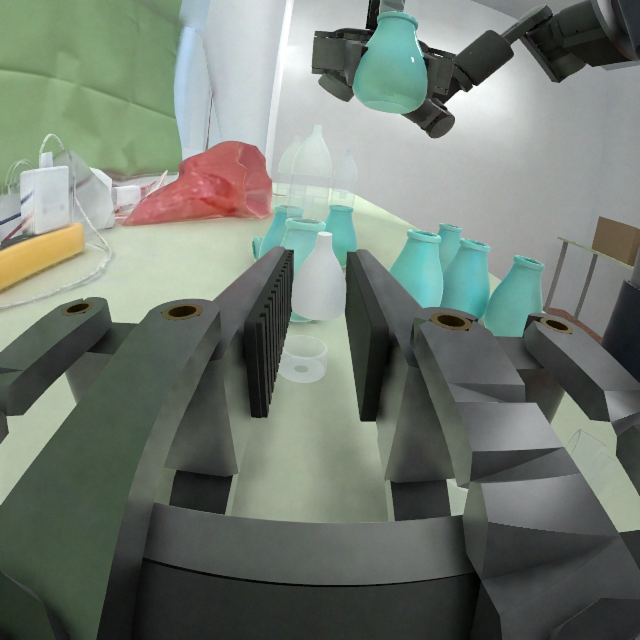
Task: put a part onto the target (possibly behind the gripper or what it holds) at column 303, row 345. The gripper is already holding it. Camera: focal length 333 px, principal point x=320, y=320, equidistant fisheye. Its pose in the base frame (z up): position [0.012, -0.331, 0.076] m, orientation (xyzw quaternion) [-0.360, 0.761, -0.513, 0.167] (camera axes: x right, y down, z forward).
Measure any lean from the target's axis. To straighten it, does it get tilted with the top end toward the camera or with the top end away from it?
Top away
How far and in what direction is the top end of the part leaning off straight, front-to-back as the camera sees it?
7.3° toward the camera
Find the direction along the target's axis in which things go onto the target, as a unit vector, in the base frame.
[0.00, 0.00, -1.00]
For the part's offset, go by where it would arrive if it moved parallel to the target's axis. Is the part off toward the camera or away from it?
toward
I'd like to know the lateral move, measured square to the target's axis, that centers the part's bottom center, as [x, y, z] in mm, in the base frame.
[7.8, -2.9, 0.0]
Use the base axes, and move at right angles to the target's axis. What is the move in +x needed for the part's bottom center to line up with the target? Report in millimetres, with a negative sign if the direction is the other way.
7.8
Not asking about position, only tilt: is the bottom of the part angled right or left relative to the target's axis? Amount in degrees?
right, 1.2°
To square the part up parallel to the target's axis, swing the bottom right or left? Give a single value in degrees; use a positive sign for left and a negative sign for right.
1.2
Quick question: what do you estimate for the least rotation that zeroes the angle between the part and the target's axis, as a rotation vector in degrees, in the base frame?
[6, 4, 0]
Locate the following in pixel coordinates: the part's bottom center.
x=317, y=305
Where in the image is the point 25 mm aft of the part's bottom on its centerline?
x=324, y=236
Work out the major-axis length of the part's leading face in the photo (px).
57 px
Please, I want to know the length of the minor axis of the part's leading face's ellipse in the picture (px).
28 px
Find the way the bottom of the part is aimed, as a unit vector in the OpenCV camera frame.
[-0.09, 0.84, 0.53]
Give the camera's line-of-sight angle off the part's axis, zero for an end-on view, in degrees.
60.4°
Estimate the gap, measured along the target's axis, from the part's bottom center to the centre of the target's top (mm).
20.8 mm
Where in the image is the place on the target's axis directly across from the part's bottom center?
x=309, y=296
